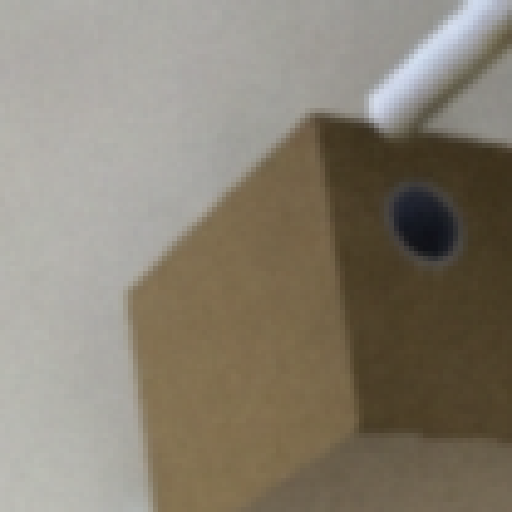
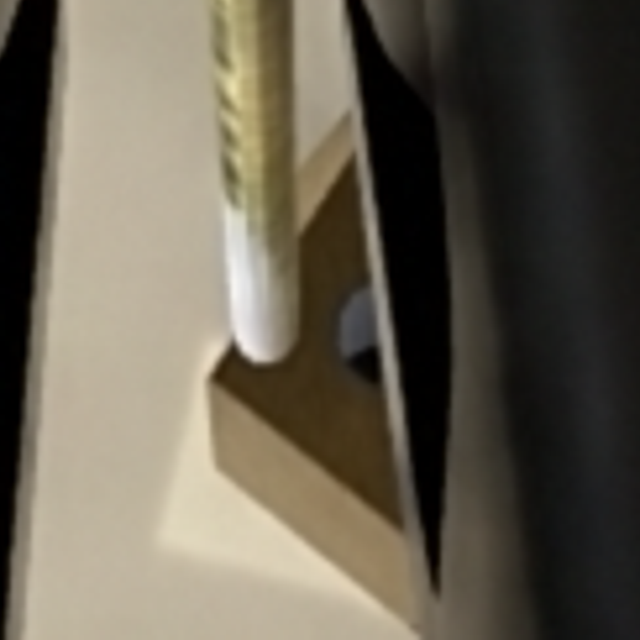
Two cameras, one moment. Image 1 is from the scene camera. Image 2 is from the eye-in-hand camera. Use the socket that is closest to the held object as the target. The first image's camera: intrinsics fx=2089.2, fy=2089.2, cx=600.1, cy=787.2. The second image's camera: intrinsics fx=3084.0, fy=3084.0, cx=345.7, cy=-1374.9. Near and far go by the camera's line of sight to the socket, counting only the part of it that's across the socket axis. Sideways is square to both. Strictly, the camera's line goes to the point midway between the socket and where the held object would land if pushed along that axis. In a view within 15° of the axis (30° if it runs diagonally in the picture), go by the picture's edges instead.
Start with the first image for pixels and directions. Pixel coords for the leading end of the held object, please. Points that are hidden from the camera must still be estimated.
(391, 115)

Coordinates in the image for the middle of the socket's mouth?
(424, 223)

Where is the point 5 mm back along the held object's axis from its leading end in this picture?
(426, 83)

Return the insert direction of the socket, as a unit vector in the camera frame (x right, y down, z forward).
[-0.58, 0.20, 0.79]

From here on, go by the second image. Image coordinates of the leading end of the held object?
(266, 326)

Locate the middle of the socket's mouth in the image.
(384, 333)

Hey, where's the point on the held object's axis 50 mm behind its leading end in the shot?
(254, 58)

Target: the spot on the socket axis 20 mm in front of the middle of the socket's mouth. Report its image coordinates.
(393, 272)

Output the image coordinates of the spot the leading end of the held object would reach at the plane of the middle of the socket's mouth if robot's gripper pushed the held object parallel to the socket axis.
(266, 340)

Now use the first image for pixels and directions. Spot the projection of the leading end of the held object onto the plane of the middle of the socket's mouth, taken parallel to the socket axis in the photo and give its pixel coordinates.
(361, 142)

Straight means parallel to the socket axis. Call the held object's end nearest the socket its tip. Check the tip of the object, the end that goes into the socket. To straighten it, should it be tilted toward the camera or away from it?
Away from it

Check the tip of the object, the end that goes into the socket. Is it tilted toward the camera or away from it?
Toward the camera

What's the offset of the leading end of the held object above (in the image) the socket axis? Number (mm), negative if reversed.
8

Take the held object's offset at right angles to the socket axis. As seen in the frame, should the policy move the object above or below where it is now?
Below

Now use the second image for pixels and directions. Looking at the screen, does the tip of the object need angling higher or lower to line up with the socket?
Higher

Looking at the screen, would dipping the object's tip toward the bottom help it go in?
No

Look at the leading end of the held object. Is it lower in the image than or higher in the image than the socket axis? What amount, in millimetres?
0 mm
